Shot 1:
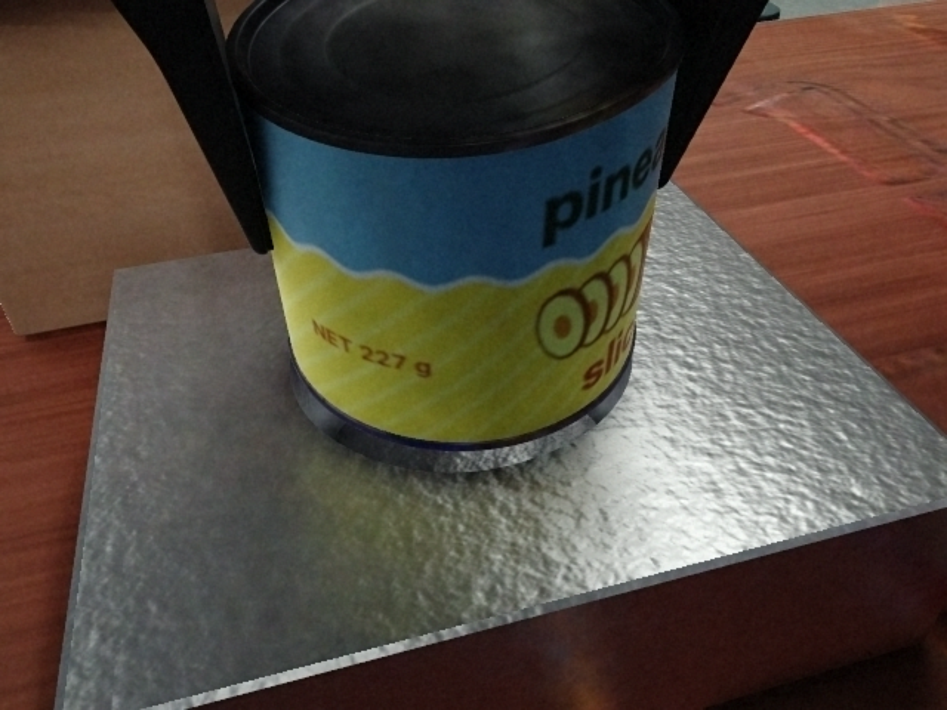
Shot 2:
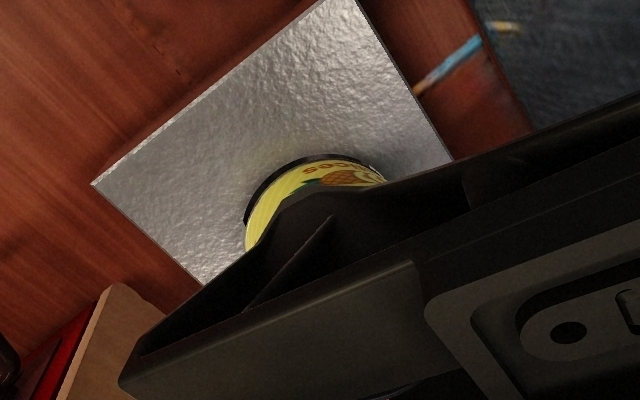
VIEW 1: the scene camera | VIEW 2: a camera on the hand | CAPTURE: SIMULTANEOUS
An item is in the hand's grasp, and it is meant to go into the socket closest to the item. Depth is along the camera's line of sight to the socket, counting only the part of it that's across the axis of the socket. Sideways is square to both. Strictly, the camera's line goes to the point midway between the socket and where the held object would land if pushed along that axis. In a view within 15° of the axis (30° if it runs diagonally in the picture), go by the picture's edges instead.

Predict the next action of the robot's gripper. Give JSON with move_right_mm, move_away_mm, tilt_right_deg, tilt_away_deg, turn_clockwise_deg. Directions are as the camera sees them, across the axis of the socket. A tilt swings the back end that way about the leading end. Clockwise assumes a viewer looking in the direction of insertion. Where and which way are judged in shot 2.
{"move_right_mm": 0.1, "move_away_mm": 0.5, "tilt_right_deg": -6, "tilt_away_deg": 1, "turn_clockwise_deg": 0}
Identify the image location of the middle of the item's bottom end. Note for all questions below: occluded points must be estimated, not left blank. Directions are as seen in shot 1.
(462, 318)
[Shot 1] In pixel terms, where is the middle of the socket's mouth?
(461, 347)
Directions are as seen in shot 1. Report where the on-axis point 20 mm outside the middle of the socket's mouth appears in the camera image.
(456, 258)
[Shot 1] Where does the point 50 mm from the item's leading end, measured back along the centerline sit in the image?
(457, 60)
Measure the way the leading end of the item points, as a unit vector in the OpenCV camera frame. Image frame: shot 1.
[0.00, 0.72, 0.70]
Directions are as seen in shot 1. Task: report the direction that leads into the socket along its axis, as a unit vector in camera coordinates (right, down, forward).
[0.03, 0.79, 0.62]
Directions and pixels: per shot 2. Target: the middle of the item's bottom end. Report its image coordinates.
(326, 237)
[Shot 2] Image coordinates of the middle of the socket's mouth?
(323, 230)
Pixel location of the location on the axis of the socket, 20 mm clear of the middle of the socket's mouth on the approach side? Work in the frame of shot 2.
(334, 254)
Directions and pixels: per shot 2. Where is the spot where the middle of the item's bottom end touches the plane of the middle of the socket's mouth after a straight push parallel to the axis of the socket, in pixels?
(322, 229)
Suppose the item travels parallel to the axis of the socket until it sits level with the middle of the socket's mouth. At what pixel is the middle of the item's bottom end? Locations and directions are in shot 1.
(463, 347)
